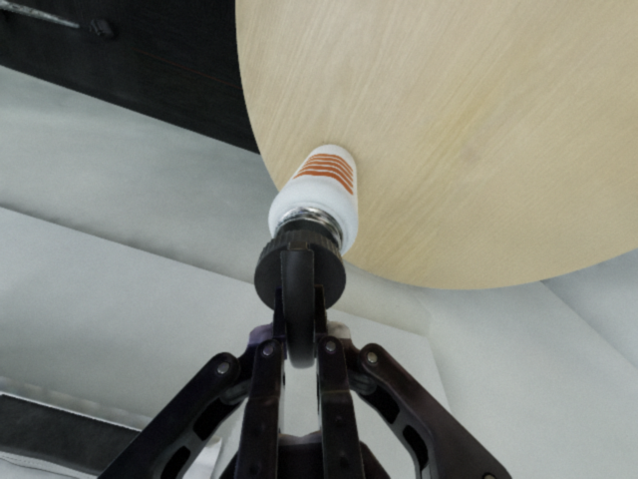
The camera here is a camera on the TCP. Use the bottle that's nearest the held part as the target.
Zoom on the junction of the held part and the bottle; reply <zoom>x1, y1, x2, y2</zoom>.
<zoom>180, 150, 420, 390</zoom>
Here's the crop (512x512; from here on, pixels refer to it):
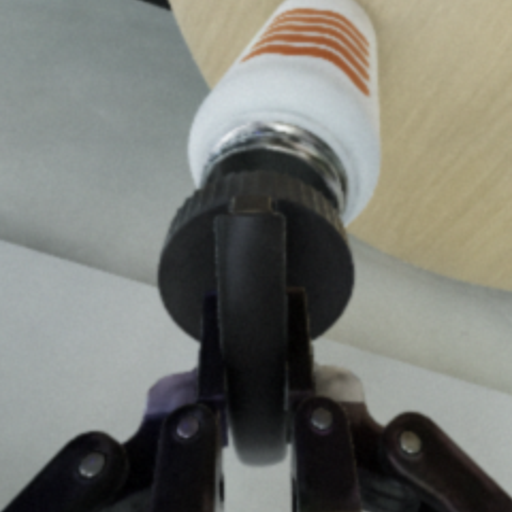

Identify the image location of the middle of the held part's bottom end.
(258, 251)

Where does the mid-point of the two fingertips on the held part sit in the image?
(256, 309)

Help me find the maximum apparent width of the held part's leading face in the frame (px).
180

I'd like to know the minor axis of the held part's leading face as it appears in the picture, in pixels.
151

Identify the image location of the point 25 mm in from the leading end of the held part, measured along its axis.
(257, 292)

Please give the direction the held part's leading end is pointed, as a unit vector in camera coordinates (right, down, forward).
[-0.07, -0.44, 0.90]

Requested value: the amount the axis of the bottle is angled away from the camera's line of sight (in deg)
37

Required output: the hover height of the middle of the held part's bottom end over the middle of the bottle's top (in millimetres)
16.2

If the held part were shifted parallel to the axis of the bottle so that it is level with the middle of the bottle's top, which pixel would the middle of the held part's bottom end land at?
(266, 225)

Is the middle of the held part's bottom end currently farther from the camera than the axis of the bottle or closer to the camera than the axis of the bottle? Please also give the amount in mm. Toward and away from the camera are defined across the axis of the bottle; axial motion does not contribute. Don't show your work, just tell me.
8.8 mm farther

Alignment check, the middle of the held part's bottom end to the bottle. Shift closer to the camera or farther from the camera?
closer

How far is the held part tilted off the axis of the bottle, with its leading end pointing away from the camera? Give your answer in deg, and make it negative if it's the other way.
10

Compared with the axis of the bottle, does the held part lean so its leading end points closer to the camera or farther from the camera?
farther

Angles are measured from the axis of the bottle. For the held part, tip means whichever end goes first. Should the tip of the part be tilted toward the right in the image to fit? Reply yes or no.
yes

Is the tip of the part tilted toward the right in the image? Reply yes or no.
no
